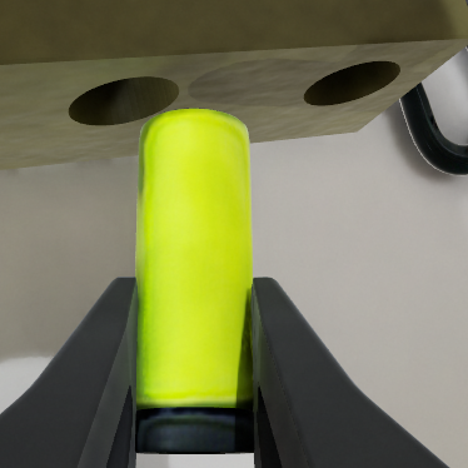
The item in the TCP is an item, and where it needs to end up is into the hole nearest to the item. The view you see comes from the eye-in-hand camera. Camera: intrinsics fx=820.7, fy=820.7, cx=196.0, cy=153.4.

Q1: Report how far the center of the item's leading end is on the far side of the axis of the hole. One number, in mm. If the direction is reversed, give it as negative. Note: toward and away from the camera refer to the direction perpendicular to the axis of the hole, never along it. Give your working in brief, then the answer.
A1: Leading end at (194, 127), hole at (124, 102)
Gap along the axis ≈ 8.6 mm
Pushed straight in, it lands at (181, 78)
Its miss has a component of 9.9 px nearer to the camera
Scale that way ≈ 2.39 px/mm
Offset = 9.9 / 2.39 = 4.1 mm
So: -4.1
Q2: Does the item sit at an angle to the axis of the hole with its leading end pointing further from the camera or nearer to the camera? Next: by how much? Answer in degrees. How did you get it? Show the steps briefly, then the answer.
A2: If it were straight, the item would be seen about 70° from end-on
It's seen about 67° from end-on
Its back end leans 70 - 67 = 3° nearer to the camera, so its leading end points further from the camera
So: 3° further
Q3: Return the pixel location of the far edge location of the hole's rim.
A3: (130, 121)
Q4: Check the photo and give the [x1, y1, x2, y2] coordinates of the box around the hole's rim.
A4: [68, 76, 179, 125]
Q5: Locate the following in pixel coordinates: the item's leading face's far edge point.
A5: (196, 147)
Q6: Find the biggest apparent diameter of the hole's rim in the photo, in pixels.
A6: 113
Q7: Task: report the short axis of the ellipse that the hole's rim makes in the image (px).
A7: 44
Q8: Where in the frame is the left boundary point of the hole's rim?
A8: (69, 115)
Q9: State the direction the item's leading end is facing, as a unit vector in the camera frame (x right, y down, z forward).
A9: [0.00, -0.93, 0.36]
